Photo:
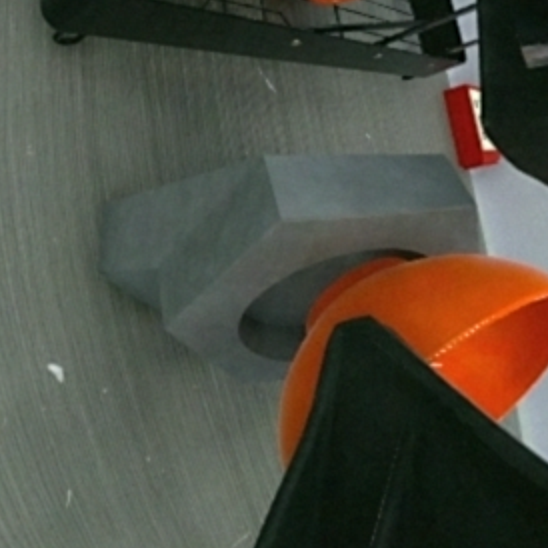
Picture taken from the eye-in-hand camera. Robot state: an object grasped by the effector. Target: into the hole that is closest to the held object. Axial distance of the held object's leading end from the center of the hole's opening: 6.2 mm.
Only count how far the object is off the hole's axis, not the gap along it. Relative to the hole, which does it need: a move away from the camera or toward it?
away

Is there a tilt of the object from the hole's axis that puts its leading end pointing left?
Yes

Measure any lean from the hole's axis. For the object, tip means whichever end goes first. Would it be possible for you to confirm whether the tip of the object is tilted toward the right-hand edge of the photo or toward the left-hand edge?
It is tilted toward the left-hand edge.

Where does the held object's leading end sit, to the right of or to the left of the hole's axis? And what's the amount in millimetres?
Right, 8.4 mm

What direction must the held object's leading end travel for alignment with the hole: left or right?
Left

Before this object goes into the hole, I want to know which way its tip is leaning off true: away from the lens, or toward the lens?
Away from the lens

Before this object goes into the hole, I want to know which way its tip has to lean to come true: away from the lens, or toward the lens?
Toward the lens
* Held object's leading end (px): (362, 304)
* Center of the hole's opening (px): (343, 313)
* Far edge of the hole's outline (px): (359, 350)
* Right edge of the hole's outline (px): (441, 276)
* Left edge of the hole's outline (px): (244, 345)
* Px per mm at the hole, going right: 2.4
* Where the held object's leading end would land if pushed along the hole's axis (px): (357, 291)
